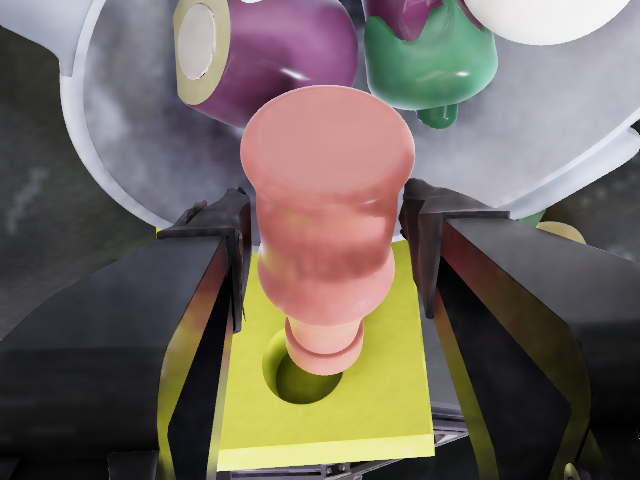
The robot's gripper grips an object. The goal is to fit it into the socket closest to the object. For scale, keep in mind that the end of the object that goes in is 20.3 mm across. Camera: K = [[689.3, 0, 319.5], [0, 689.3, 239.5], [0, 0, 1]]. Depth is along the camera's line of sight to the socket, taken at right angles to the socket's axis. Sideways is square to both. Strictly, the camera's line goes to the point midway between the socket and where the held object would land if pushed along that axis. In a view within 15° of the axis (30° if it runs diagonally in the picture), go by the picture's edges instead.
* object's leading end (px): (324, 342)
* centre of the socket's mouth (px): (303, 362)
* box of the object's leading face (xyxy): [286, 310, 362, 377]
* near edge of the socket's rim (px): (323, 398)
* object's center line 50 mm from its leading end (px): (326, 224)
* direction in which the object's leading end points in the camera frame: [0.00, 0.61, 0.79]
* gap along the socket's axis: 7.0 mm
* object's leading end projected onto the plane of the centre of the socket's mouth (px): (327, 349)
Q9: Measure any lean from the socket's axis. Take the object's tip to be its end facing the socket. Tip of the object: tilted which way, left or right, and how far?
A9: 14° to the left
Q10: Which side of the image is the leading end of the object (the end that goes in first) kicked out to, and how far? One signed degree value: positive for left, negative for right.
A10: 14°
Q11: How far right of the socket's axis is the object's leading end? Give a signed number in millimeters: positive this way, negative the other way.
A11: 7.6
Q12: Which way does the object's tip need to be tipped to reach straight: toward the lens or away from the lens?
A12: Away from the lens, by 7°.
